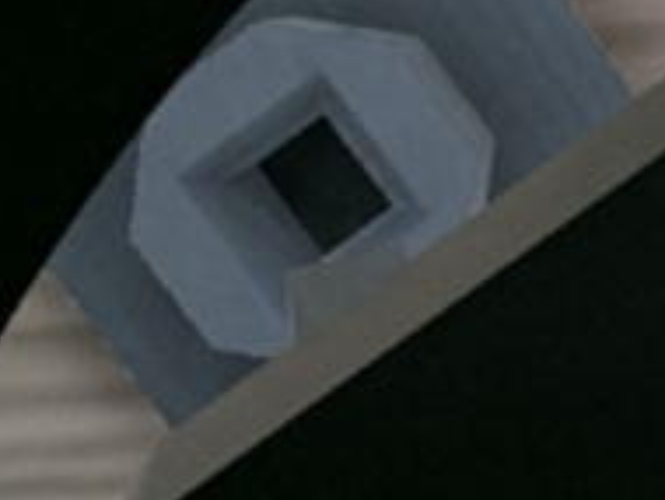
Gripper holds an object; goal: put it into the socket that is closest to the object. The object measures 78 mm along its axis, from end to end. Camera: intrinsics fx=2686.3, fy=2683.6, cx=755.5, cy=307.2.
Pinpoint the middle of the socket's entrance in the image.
(303, 197)

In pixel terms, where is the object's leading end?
(358, 300)

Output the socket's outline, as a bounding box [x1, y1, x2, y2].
[185, 80, 420, 312]

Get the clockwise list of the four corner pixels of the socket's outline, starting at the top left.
(185, 178), (319, 80), (420, 215), (287, 312)

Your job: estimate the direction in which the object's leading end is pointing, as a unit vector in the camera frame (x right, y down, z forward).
[-0.19, -0.35, 0.92]

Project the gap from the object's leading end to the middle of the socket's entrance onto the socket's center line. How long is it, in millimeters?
Can't tell exactly when looking along the axis: probably 10 to 31 mm. A look from the side would settle it.

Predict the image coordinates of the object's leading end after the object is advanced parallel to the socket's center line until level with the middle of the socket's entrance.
(397, 257)

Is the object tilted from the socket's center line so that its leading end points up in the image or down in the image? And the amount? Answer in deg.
Hard to tell from this view: somewhere between 26° up and 25° down. A closer look or another angle would help.

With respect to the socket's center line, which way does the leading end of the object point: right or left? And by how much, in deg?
Unclear from this view: somewhere between 42° left and 8° right. I'd look again from closer, or from another side.

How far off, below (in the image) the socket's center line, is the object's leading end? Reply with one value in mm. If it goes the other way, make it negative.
+4

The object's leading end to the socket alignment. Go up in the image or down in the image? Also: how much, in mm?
Up, 4 mm

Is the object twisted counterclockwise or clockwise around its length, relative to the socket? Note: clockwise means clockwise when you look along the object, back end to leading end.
Clockwise

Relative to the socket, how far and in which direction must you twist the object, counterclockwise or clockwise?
Twist it 23° counterclockwise.

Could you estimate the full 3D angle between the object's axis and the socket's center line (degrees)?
16°
